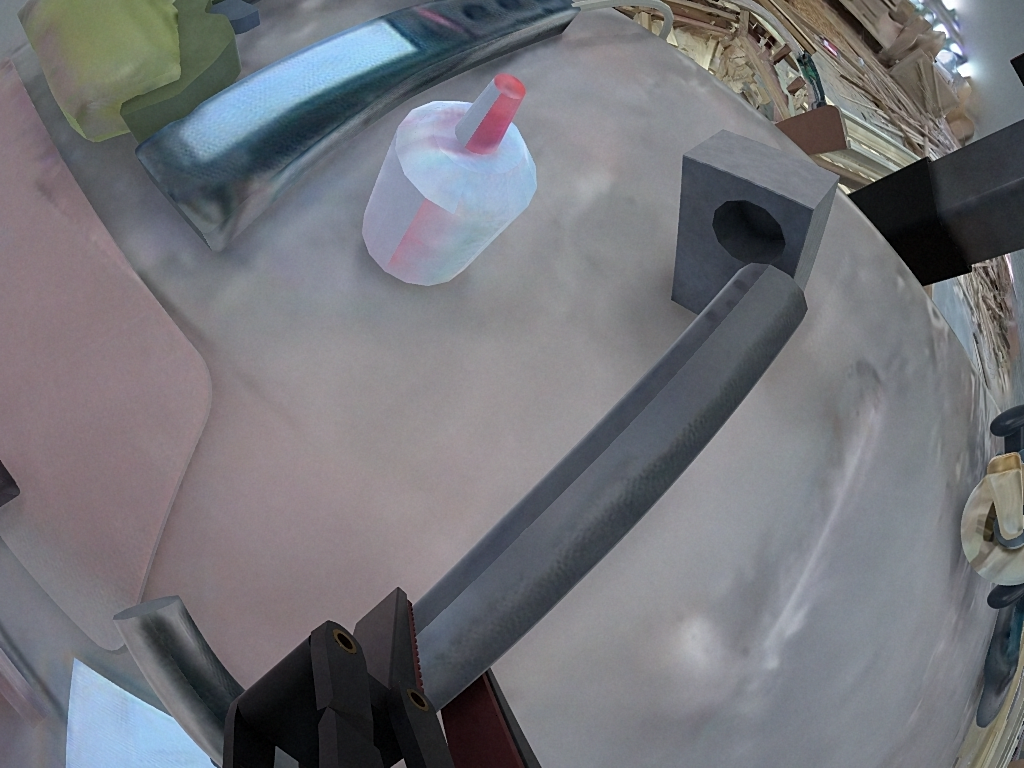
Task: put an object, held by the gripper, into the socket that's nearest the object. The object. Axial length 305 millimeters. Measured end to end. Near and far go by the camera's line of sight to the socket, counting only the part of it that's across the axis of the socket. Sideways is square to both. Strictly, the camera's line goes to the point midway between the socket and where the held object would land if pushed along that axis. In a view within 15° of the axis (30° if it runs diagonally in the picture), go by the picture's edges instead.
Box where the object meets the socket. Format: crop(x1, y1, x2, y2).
crop(590, 130, 1010, 550)
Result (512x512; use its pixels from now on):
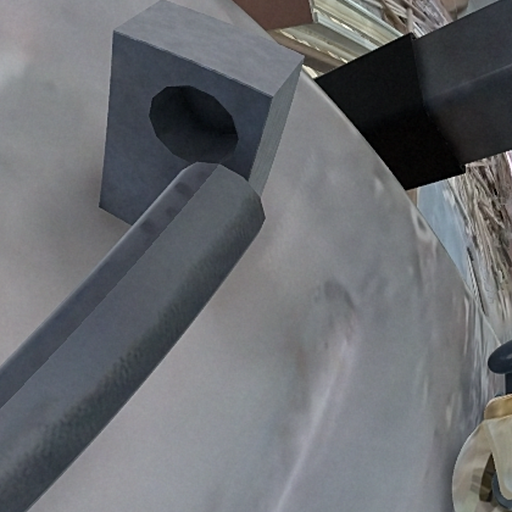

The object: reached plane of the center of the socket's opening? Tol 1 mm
No

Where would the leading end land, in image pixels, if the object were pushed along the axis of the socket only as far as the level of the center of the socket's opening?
(240, 175)

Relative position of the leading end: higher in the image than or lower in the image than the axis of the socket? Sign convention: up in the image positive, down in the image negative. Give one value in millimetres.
-27.3

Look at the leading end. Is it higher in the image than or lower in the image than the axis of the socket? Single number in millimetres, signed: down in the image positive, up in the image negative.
27.3

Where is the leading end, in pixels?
(221, 200)

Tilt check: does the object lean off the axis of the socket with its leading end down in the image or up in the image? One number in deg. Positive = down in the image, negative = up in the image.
-1

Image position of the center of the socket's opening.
(192, 126)

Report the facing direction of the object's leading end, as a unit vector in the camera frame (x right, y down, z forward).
[0.71, -0.66, 0.23]

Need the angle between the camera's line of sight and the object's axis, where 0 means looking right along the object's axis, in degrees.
48 degrees

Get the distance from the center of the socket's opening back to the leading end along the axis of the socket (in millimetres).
19.3 mm

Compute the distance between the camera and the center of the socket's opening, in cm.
24.3 cm

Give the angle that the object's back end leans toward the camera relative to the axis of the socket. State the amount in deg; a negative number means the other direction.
-5

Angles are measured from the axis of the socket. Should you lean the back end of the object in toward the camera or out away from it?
toward

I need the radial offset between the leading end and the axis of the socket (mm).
27.4 mm
